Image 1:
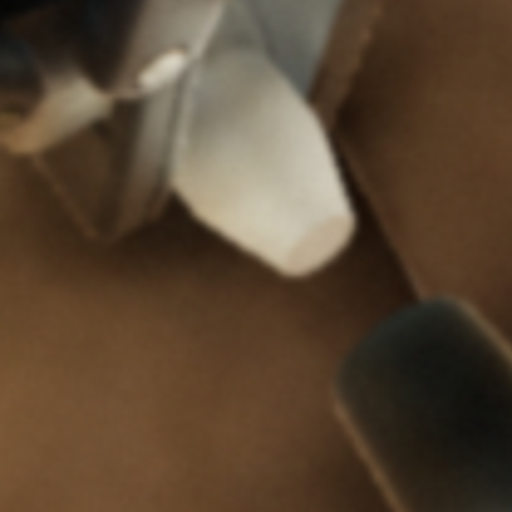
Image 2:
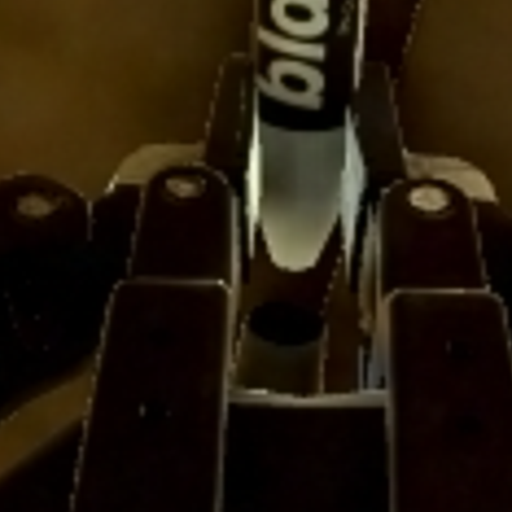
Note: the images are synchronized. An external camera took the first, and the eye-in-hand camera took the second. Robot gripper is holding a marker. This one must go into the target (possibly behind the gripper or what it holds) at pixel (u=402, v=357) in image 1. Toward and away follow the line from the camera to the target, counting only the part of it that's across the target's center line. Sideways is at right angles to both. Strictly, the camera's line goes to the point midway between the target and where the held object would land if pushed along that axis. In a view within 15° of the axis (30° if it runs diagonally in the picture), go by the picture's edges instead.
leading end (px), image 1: [319, 245]
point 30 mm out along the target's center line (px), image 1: [234, 130]
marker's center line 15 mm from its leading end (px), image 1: [227, 130]
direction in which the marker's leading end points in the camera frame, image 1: [0.57, 0.76, -0.32]
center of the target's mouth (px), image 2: [285, 324]
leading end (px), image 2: [294, 257]
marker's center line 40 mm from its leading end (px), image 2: [307, 43]
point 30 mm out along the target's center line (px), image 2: [306, 177]
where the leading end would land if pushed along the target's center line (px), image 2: [284, 324]
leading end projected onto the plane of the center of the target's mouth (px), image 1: [401, 356]
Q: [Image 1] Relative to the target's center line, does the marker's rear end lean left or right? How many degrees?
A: left, 2°
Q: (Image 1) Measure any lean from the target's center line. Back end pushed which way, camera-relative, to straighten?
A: Away from the camera.
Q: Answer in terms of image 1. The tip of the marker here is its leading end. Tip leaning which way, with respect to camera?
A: Away from the camera.
